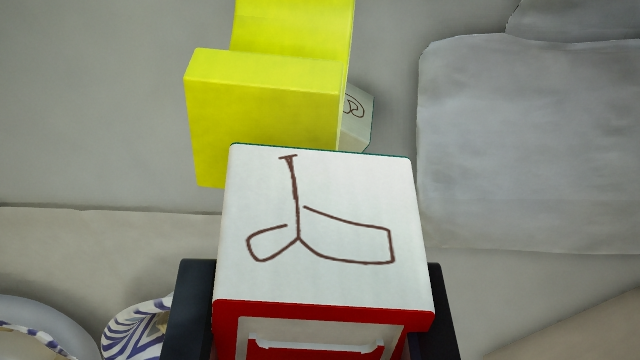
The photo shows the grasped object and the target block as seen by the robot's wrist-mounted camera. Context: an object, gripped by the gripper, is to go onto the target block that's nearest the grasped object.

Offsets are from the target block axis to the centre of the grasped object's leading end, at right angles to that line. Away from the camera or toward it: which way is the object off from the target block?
toward
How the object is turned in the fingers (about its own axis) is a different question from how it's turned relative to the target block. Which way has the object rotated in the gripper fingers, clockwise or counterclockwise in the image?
Clockwise
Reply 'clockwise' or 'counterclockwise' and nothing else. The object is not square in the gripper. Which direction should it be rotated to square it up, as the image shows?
counterclockwise
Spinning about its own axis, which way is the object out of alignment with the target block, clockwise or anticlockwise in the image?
It's out clockwise.
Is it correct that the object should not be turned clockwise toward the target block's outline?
Yes
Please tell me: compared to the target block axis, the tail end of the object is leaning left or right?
right
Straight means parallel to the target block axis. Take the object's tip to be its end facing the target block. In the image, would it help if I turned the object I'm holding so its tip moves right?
Yes
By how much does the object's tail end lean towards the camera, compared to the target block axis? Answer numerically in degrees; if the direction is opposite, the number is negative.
0
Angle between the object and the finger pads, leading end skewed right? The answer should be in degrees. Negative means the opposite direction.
-1
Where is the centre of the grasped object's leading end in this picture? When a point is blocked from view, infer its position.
(310, 208)
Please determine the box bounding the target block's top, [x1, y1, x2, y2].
[180, 76, 340, 203]
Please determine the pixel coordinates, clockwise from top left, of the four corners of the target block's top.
(180, 76), (340, 93), (331, 203), (195, 187)
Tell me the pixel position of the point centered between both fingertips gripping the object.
(311, 296)
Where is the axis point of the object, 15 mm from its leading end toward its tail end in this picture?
(311, 278)
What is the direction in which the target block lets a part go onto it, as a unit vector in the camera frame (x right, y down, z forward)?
[0.11, -0.70, 0.70]
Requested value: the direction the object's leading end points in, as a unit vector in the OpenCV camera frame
[-0.02, -0.73, 0.69]
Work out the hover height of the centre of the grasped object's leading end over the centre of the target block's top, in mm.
16
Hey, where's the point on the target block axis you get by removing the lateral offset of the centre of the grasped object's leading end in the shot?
(245, 204)
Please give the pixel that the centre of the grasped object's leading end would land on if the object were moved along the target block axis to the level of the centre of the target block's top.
(321, 147)
